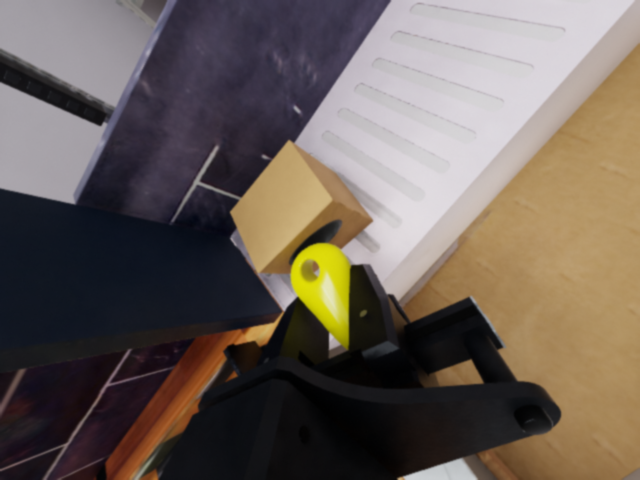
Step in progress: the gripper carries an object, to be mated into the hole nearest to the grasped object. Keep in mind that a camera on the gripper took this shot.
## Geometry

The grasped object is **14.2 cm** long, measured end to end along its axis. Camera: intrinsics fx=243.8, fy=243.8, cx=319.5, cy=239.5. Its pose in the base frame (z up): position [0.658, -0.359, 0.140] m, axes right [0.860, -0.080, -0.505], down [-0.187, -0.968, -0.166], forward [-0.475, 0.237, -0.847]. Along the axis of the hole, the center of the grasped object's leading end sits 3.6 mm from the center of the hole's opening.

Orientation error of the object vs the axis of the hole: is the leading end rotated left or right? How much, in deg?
left, 2 deg

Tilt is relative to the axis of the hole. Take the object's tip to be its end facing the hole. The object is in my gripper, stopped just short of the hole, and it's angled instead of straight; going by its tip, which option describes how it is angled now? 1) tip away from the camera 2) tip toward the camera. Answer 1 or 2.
2

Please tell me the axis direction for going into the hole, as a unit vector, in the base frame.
[-0.48, 0.88, 0.00]

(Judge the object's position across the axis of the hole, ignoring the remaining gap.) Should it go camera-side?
No.

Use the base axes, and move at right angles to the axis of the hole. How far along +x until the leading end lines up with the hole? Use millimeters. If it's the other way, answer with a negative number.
+2.6

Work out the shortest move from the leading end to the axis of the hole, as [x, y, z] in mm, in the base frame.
[2.6, 1.4, -9.3]

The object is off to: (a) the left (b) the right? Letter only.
a

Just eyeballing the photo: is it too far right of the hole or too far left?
It's too far left.

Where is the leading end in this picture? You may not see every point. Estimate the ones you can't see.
(304, 250)

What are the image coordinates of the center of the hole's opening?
(314, 243)

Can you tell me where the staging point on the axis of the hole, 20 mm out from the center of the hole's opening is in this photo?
(333, 274)

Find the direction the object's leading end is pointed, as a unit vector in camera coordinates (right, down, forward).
[-0.53, -0.81, 0.26]

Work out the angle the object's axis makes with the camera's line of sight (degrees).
75 deg

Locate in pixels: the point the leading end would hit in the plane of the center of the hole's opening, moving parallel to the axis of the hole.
(301, 244)
